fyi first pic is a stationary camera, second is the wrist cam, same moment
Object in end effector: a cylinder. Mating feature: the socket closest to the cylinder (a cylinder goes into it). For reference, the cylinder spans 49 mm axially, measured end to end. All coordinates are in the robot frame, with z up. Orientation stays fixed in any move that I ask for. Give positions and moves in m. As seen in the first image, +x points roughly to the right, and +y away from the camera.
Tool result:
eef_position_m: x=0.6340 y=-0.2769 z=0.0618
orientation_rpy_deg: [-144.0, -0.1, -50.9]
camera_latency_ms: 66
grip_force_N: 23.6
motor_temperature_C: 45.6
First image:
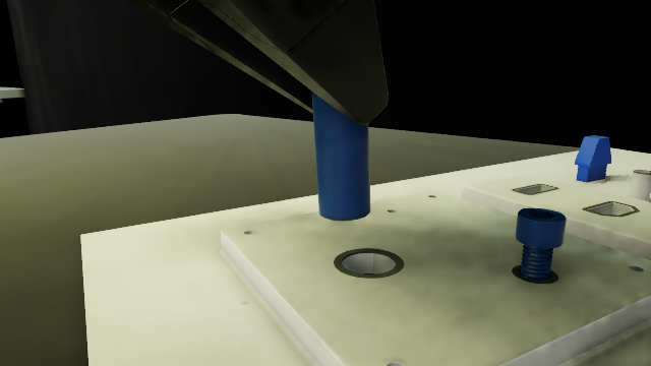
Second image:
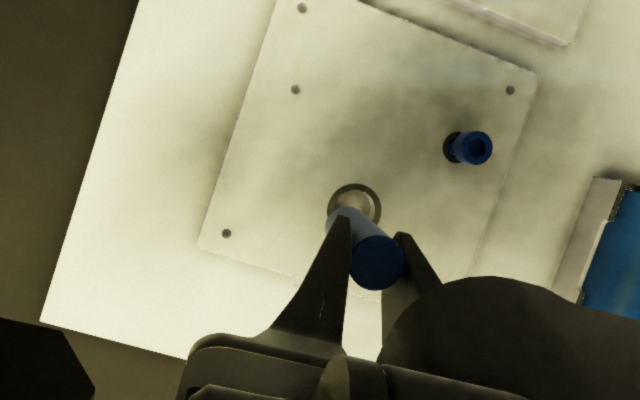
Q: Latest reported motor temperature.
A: 45.6 C
